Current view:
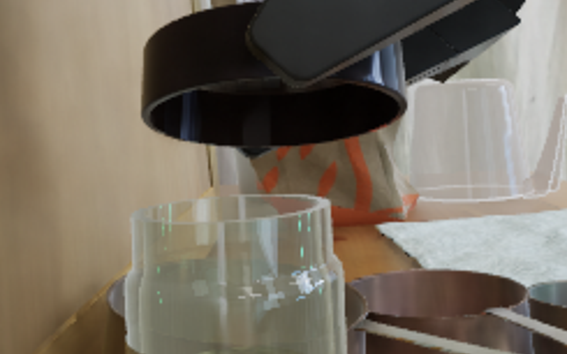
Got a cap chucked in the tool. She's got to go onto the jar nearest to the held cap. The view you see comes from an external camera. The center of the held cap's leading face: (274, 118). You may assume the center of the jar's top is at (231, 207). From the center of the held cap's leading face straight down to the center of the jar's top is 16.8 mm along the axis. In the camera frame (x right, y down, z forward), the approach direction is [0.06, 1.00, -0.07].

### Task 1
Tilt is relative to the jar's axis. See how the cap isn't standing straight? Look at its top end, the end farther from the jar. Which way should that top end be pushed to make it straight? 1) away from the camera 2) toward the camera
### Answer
2
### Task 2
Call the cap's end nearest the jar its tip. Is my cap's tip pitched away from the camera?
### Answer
No.
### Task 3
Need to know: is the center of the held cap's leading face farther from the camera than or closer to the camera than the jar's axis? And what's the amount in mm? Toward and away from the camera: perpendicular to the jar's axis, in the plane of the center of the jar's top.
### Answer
Unclear from this view: probably between 30.0 mm closer and 17.0 mm closer. I'd look again from closer, or from another side.
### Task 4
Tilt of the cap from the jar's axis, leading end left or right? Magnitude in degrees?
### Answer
left, 1°
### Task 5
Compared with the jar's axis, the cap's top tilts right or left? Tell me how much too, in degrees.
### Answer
right, 1°
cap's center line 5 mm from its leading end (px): (273, 89)
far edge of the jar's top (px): (233, 195)
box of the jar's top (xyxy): [131, 194, 330, 223]
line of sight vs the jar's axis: 82°
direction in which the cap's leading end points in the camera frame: [0.04, 0.94, -0.35]
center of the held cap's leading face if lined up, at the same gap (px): (227, 119)
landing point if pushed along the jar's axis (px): (280, 220)
